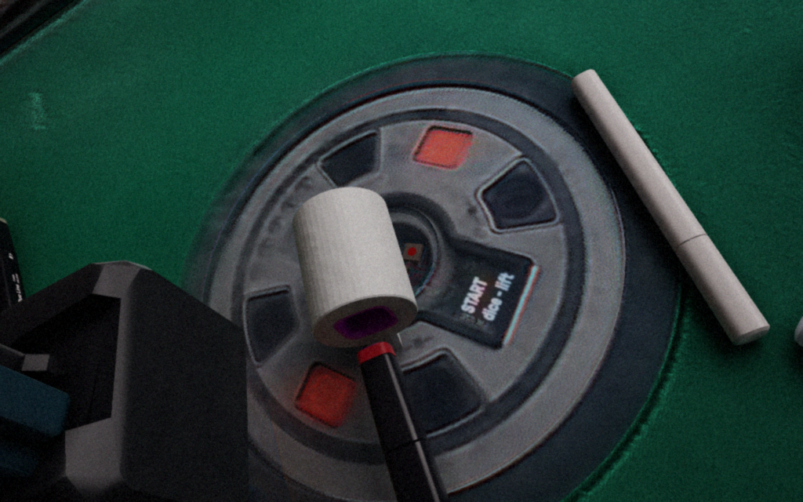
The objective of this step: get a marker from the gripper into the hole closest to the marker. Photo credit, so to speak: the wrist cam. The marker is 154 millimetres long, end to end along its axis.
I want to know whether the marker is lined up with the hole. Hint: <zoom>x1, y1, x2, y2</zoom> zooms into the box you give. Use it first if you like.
<zoom>260, 260, 490, 490</zoom>
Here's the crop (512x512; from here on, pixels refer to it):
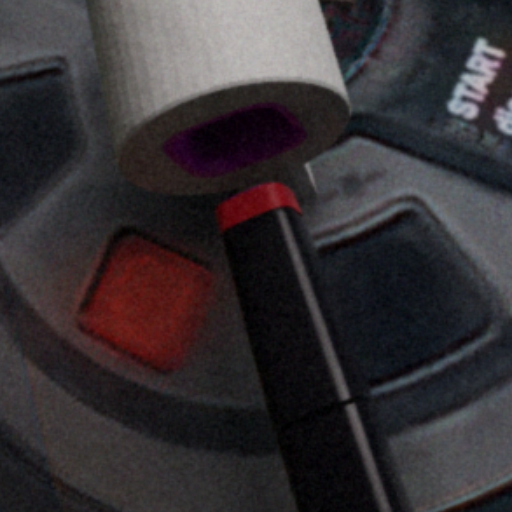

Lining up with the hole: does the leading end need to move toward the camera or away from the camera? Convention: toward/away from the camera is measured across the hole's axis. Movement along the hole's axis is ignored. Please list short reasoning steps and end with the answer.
Leading end at (253, 198), hole at (236, 141)
Gap along the axis ≈ 6.8 mm
Pushed straight in, it lands at (244, 161)
Its miss has a component of 21.3 px away from the camera
Scale that way ≈ 2.5 px/mm
Offset = 21.3 / 2.5 = 8.5 mm
Final answer: toward

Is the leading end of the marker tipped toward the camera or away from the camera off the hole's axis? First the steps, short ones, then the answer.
If it were straight, the marker would be seen about 68° from end-on
It's seen about 72° from end-on
Its back end leans 72 - 68 = 4° away from the camera, so its leading end points toward the camera
Final answer: toward

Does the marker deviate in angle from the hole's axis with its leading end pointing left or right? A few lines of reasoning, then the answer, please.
Leading end at (253, 198)
30 mm back along its center line: (310, 373)
If it were straight, that would be at (297, 374)
The difference has a component of 13.5 px right
At about 6.49 px/mm, that's 13.5 / 6.49 = 2.1 mm
Its back end leans asin(2.1 / 30) = 4° that way, so its leading end points left
Final answer: left
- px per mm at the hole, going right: 6.1
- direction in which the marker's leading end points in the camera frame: [-0.32, -0.83, 0.45]
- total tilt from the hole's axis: 6°
